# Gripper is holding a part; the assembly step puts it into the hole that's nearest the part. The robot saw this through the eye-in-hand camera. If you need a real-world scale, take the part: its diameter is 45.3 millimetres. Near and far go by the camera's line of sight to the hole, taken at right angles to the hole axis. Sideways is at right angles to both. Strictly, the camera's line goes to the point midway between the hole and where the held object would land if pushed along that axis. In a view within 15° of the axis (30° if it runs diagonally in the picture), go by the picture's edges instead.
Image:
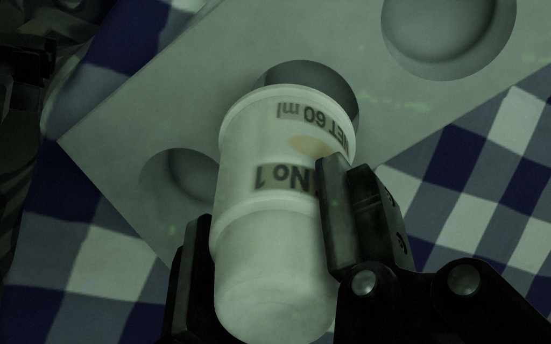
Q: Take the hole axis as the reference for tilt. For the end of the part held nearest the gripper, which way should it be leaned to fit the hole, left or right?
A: left
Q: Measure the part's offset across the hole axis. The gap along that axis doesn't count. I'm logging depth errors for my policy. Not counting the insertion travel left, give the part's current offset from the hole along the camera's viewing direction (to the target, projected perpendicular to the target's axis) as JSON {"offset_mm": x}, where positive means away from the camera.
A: {"offset_mm": -3}
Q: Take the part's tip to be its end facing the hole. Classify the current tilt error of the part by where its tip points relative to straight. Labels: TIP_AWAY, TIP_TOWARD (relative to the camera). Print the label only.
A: TIP_TOWARD
